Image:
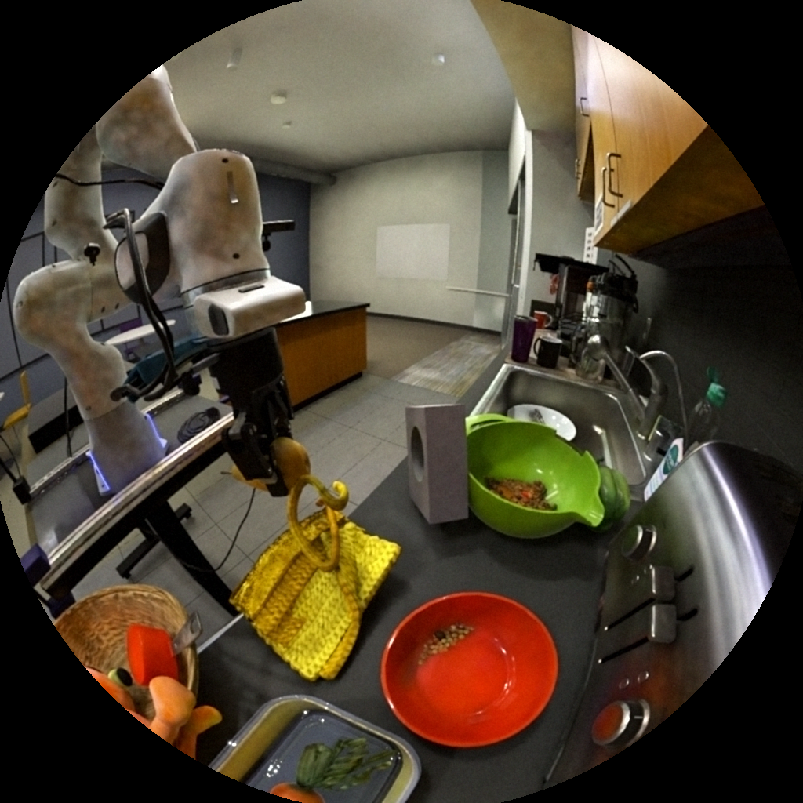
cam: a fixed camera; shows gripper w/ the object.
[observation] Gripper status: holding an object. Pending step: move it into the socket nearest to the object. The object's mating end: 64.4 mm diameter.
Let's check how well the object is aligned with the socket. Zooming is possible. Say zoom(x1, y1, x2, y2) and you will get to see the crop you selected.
zoom(150, 250, 500, 600)
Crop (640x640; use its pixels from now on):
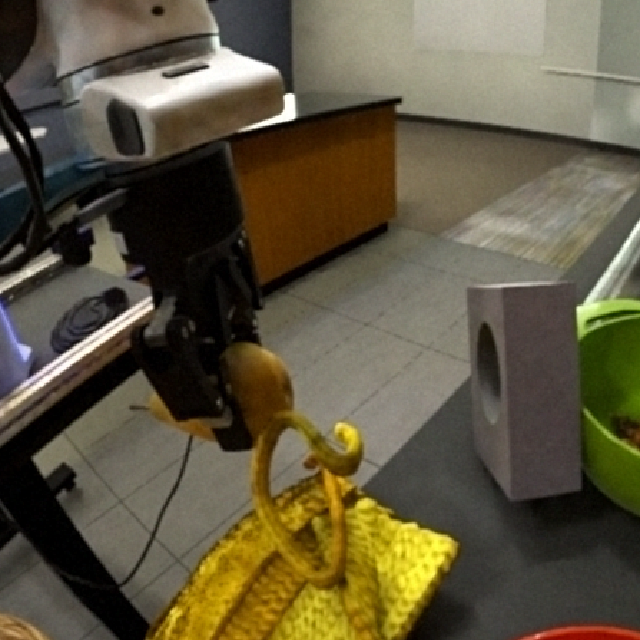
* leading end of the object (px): (288, 389)
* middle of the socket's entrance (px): (487, 372)
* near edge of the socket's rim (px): (500, 371)
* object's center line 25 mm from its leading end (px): (251, 394)
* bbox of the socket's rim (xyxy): [476, 322, 500, 423]
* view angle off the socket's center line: 77.4 deg
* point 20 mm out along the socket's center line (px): (457, 375)
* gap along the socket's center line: 127.0 mm
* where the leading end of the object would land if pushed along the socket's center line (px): (487, 375)
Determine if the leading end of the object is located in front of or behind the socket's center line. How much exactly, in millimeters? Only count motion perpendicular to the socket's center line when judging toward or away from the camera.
Unclear from this view: probably between 3.0 mm in front and 15.0 mm behind. A closer look or another angle would help.
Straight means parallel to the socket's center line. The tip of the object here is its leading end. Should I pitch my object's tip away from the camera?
Yes.
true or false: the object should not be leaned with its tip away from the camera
false
